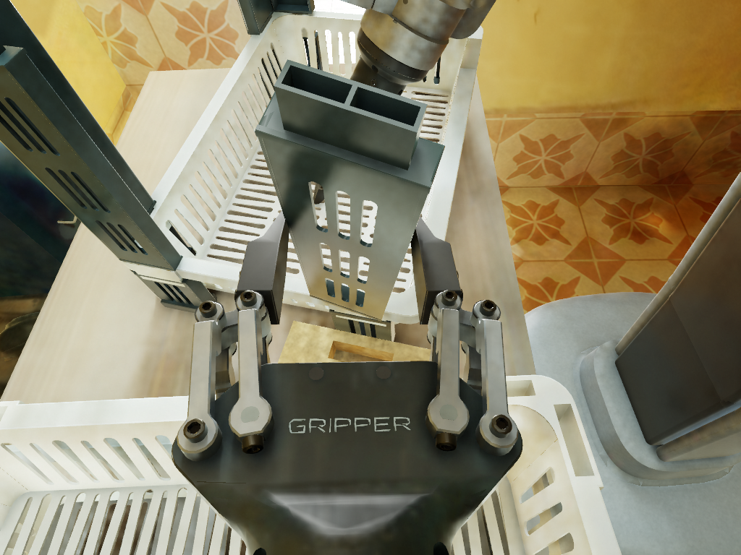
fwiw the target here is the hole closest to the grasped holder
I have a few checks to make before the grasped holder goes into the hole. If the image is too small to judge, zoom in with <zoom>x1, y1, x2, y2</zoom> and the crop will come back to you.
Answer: <zoom>160, 80, 570, 490</zoom>
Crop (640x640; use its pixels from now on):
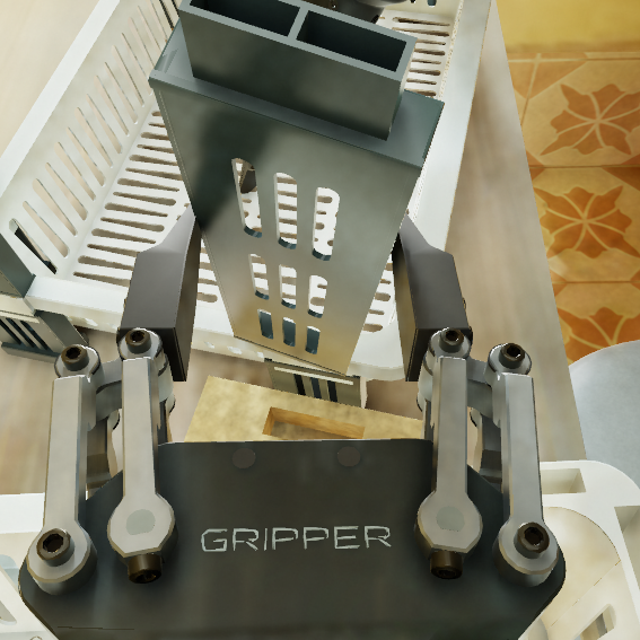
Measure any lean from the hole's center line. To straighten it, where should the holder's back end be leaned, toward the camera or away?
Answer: It should be leaned away from the camera.
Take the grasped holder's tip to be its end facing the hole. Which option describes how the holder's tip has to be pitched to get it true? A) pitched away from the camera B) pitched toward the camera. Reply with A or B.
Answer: B
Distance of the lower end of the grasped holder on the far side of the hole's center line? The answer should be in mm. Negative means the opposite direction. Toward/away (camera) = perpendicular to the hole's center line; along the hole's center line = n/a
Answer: +14.7
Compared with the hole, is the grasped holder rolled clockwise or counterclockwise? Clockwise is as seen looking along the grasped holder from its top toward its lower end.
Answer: Clockwise
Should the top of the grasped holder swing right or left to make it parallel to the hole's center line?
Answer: Left
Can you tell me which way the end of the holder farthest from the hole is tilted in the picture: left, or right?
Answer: Right
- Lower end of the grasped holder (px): [294, 350]
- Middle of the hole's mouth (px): [313, 430]
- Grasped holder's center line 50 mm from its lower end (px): [295, 322]
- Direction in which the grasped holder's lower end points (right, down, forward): [-0.05, 0.29, 0.96]
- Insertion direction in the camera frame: [0.05, 0.53, 0.85]
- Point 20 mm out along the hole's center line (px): [310, 416]
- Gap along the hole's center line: 69.2 mm
